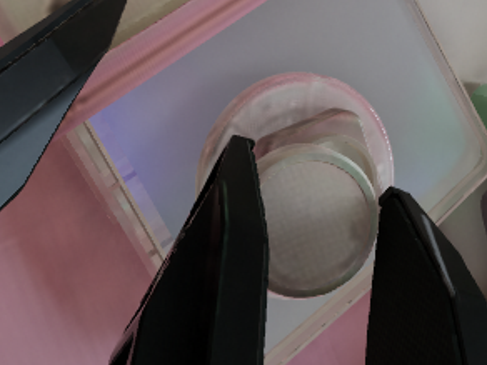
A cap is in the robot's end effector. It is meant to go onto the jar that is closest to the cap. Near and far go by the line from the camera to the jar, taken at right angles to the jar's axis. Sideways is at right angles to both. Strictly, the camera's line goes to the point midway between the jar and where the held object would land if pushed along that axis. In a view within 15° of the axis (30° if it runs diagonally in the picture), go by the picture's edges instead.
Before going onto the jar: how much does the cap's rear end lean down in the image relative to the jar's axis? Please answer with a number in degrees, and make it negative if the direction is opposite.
5
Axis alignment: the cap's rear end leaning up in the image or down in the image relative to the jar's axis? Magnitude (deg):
5° down
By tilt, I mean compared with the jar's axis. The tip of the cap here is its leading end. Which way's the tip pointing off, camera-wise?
Away from the camera.
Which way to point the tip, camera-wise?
Toward the camera.
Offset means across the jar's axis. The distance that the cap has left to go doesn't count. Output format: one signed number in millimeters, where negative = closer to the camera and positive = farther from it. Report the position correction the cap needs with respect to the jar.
15.3
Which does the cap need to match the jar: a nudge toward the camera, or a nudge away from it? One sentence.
It needs a nudge away from the camera.
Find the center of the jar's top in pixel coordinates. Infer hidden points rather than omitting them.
(334, 184)
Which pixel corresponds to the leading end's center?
(299, 215)
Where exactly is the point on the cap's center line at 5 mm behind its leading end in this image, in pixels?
(307, 222)
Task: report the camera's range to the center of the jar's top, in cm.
16.2 cm
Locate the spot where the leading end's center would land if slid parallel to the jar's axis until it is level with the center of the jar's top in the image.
(267, 194)
